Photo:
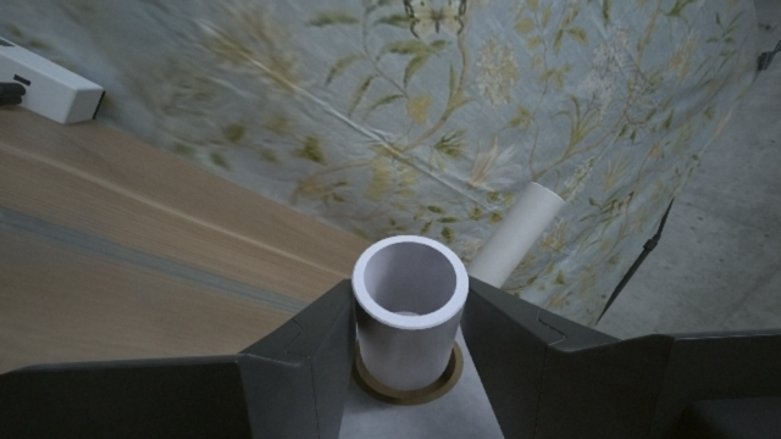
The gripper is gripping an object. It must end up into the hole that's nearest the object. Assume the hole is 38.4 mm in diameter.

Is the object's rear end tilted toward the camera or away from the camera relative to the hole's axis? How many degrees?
21° toward
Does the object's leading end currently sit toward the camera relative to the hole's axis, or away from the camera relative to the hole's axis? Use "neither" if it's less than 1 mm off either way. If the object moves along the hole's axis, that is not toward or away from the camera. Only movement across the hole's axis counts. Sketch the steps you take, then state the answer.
Leading end at (405, 343), hole at (405, 355)
Gap along the axis ≈ 8.3 mm
Pushed straight in, it lands at (405, 360)
Its miss has a component of 5.2 px toward the camera
Scale that way ≈ 1.95 px/mm
Offset = 5.2 / 1.95 = 2.7 mm
Final answer: Toward
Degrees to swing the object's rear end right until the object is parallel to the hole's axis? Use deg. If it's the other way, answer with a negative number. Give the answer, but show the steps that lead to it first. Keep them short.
Leading end at (405, 343)
30 mm back along its center line: (408, 296)
If it were straight, that would be at (402, 272)
The difference has a component of 4.8 px right
At about 3.07 px/mm, that's 4.8 / 3.07 = 1.6 mm
Its rear end leans asin(1.6 / 30) = 3° that way, so its leading end points left
Final answer: -3
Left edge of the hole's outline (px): (356, 356)
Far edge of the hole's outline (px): (404, 323)
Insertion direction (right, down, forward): [0.04, 0.94, 0.35]
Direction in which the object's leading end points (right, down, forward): [0.00, 0.74, 0.67]
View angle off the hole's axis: 46°
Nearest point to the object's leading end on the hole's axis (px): (405, 338)
